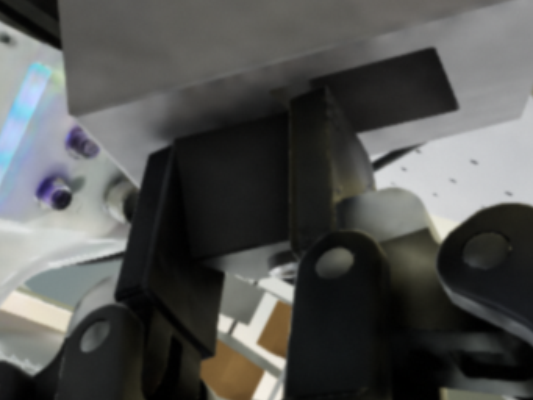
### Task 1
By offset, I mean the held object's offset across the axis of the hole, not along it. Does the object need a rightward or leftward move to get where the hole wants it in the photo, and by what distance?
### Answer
Rightward, 23.0 mm
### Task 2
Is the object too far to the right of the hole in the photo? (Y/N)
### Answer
N
